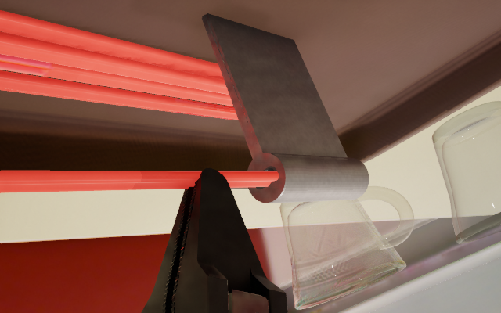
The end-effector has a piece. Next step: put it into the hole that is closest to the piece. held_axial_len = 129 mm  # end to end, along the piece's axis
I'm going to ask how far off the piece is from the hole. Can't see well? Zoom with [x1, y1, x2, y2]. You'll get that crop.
[210, 130, 310, 230]
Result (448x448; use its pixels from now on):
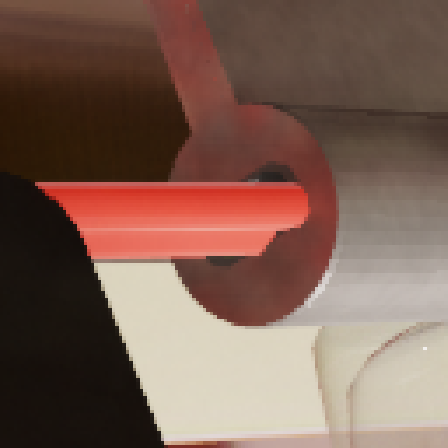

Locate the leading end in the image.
(273, 219)

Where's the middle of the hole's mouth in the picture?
(249, 214)

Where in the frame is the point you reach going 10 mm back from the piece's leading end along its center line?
(151, 220)

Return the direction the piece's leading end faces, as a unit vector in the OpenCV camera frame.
[0.74, 0.02, 0.67]

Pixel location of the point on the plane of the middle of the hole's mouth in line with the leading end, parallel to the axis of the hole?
(303, 219)

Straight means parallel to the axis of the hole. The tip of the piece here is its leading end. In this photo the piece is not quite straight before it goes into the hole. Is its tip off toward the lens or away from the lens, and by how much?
Toward the lens, 8°

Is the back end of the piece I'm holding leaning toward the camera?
No.

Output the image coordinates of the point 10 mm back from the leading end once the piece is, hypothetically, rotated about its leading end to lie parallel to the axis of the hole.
(167, 218)

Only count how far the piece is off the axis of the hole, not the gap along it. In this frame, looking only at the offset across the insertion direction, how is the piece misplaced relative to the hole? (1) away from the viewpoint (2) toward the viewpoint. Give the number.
2

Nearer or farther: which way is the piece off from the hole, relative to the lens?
Nearer
